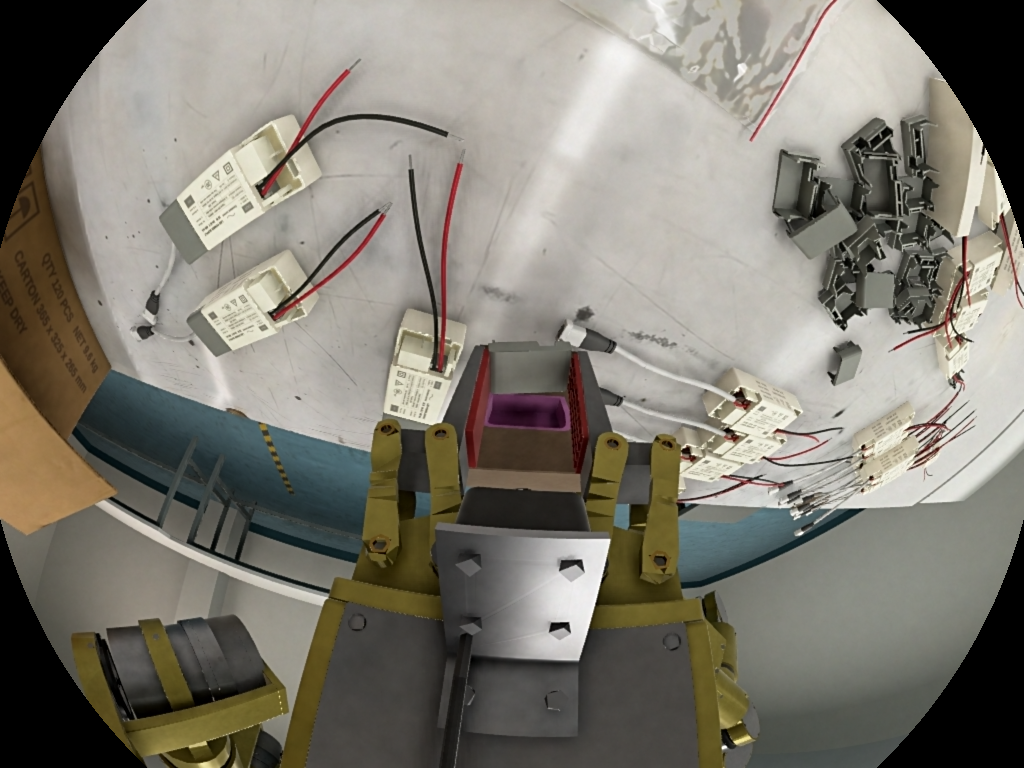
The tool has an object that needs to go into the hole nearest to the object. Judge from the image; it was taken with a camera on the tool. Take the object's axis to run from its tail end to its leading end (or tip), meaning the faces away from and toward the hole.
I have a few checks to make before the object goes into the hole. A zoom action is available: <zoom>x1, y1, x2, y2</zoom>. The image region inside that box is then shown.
<zoom>450, 320, 590, 460</zoom>
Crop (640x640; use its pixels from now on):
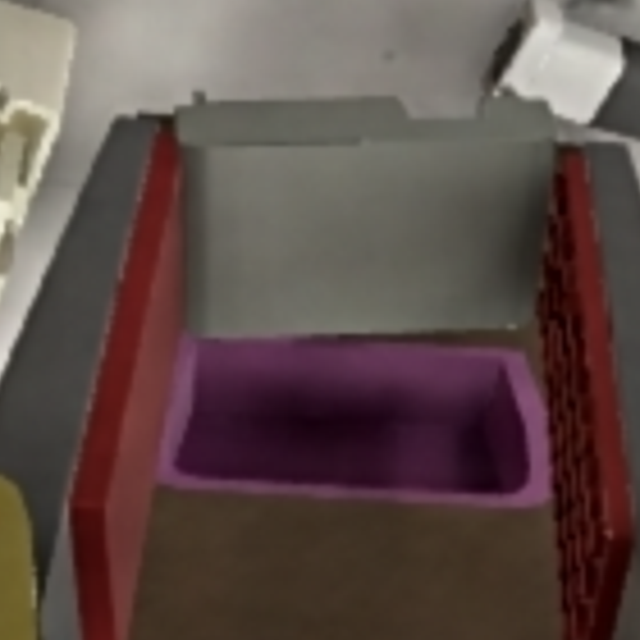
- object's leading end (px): (354,288)
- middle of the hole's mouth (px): (350,415)
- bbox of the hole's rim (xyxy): [167, 340, 529, 494]
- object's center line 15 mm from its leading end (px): (359,177)
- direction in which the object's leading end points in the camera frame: [-0.02, 0.81, 0.59]
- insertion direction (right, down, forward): [-0.07, 0.67, 0.74]
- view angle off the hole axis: 38°
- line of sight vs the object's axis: 54°
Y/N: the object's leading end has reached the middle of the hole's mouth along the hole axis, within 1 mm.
no
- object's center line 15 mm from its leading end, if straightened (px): (368,195)
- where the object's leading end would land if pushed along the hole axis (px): (334,412)
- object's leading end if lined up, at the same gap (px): (371,292)
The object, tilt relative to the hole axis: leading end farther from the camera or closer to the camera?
closer
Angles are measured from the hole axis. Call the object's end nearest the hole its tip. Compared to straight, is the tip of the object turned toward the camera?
Yes
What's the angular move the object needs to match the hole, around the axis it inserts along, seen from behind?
5 degrees clockwise
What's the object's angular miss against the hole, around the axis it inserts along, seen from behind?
5 degrees counterclockwise
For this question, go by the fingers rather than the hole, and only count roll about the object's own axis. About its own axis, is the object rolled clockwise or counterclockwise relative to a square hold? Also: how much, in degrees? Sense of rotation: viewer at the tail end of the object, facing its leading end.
8° counterclockwise
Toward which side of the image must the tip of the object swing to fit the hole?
Left
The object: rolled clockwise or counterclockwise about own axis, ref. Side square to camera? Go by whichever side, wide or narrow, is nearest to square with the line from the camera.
counterclockwise
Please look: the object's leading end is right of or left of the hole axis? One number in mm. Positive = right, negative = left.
-2
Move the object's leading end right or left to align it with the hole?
right
